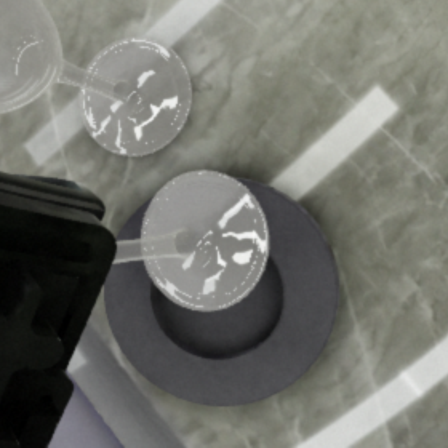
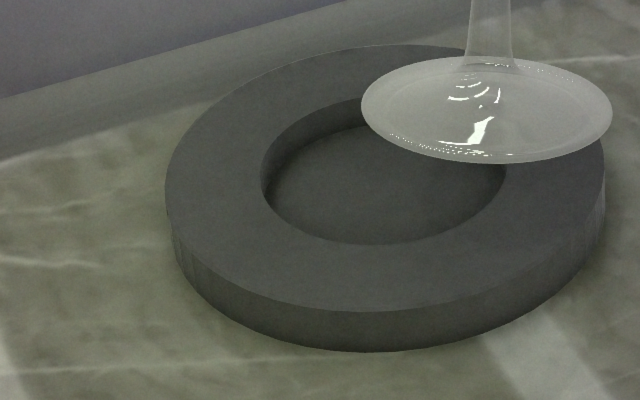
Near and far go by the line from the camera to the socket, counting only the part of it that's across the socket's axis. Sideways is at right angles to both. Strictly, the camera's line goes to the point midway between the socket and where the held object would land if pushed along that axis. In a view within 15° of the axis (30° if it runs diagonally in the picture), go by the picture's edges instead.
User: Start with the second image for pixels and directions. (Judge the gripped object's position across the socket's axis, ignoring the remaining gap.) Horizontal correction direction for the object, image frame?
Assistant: left

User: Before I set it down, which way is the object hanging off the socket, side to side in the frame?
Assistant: Right

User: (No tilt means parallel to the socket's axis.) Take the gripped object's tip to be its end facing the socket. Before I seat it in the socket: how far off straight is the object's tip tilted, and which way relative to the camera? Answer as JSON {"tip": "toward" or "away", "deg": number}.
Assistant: {"tip": "toward", "deg": 12}

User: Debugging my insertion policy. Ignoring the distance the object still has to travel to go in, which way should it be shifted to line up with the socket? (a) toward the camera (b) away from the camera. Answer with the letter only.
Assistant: b

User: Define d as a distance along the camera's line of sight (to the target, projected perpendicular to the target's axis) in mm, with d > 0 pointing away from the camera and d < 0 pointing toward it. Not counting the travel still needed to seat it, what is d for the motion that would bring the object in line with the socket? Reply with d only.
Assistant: 9.4

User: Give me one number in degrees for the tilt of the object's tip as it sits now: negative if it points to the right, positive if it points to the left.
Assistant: +6°
